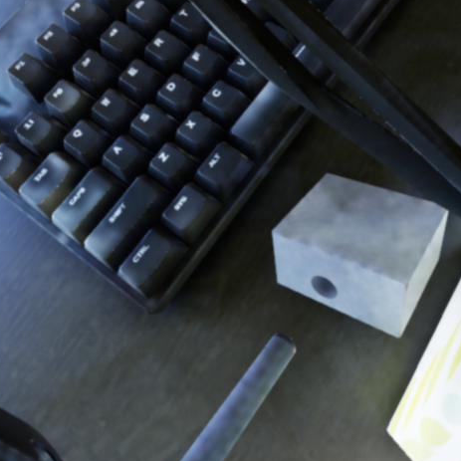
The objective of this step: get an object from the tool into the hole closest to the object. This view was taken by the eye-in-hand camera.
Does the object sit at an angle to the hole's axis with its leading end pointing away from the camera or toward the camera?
away
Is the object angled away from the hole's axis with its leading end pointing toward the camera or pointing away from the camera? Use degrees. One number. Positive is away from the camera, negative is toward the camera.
4.0
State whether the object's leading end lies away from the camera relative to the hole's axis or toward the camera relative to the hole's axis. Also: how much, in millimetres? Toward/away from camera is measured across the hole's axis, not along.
away, 5.1 mm
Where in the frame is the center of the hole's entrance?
(324, 287)
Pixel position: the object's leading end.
(288, 338)
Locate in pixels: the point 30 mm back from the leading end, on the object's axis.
(233, 416)
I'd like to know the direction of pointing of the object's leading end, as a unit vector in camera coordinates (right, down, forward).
[0.55, -0.48, 0.68]
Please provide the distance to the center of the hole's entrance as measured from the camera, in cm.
15.3 cm
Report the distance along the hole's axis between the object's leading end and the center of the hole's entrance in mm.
20.8 mm
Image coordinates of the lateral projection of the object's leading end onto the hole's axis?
(292, 331)
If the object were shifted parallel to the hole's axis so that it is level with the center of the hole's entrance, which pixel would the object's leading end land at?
(319, 294)
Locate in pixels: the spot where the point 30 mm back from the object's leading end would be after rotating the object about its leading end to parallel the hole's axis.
(231, 418)
